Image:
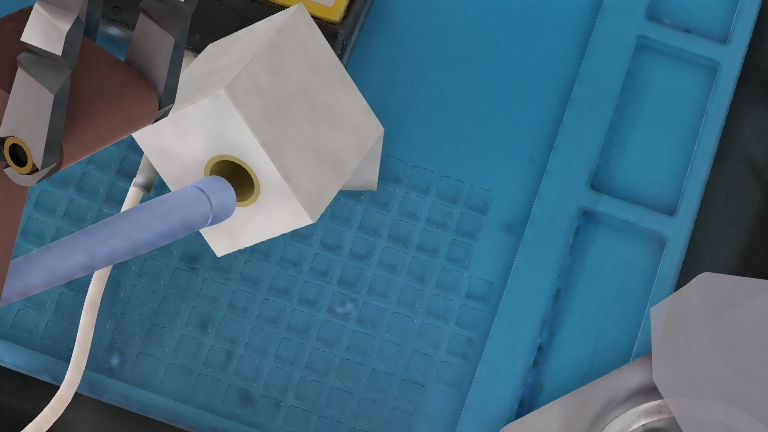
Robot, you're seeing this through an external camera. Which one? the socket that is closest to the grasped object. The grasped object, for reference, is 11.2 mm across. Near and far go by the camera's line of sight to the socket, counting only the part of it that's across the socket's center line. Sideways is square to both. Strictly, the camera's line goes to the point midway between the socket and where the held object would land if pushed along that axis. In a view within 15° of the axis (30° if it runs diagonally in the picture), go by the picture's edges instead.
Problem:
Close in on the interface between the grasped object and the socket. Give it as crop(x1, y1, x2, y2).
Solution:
crop(100, 100, 320, 320)
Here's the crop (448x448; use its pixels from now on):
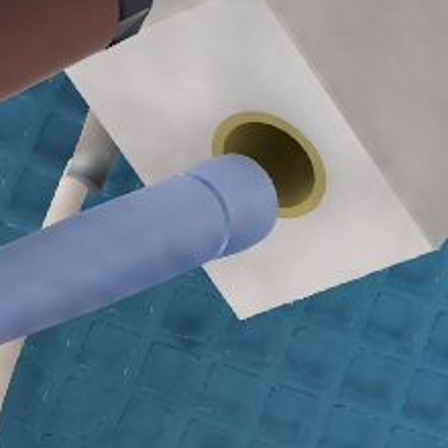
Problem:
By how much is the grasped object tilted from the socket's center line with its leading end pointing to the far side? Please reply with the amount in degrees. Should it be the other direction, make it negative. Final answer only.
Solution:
11
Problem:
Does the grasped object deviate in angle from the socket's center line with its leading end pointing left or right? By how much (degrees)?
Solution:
17° right
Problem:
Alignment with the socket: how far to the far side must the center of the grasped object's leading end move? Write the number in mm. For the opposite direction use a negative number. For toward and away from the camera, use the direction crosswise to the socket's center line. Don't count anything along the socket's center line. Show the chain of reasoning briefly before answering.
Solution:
Leading end at (244, 197), socket at (268, 165)
Gap along the axis ≈ 6.5 mm
Pushed straight in, it lands at (269, 166)
Its miss has a component of 0.6 px to the far side
Scale that way ≈ 6.22 px/mm
Offset = 0.6 / 6.22 = 0.1 mm
Answer: -0.1
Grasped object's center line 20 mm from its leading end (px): (142, 239)
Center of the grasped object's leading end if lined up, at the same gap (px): (243, 195)
